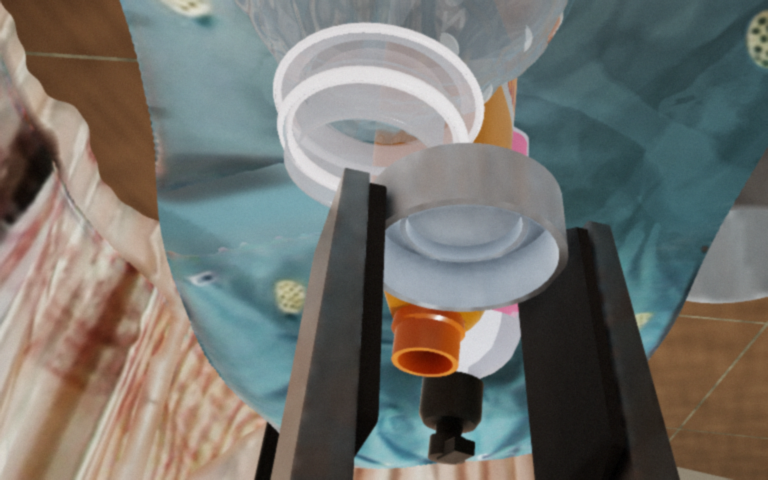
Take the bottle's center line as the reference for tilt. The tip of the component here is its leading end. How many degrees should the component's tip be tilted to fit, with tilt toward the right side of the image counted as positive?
4°

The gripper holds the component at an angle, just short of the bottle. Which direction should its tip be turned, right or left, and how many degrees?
Right, 4 degrees

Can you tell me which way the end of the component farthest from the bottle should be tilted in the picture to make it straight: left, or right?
Left

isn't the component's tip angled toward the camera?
no

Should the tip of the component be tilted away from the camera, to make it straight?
No

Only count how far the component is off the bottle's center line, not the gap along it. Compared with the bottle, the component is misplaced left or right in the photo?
Right

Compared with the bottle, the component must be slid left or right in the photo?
Left

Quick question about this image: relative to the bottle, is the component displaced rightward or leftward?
It's displaced rightward.

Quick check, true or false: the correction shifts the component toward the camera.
True

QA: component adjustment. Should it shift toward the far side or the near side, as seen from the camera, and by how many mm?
Near side, 2 mm
